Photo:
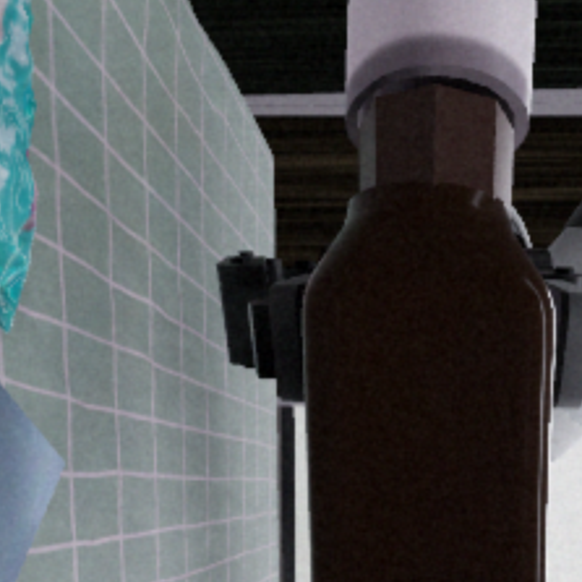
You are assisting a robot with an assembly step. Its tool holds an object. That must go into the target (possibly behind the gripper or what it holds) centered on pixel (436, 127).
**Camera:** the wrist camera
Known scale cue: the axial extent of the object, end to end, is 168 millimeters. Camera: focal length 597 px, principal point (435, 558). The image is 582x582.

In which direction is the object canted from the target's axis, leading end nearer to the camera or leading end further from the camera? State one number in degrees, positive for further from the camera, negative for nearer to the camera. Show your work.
If it were straight, the object would be seen about 63° from end-on
It's seen about 65° from end-on
Its rear end leans 65 - 63 = 2° further from the camera, so its leading end points nearer to the camera
So: -2

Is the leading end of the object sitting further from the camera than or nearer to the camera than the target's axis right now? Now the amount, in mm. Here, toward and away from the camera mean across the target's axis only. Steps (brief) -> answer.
Leading end at (436, 128), target at (436, 127)
Gap along the axis ≈ 2.1 mm
Pushed straight in, it lands at (436, 117)
Its miss has a component of 9.8 px nearer to the camera
Scale that way ≈ 2.89 px/mm
Offset = 9.8 / 2.89 = 3.4 mm
So: Nearer, 3.4 mm

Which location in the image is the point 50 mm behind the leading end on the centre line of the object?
(433, 390)

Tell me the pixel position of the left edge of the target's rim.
(357, 124)

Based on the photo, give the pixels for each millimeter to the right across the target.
4.9
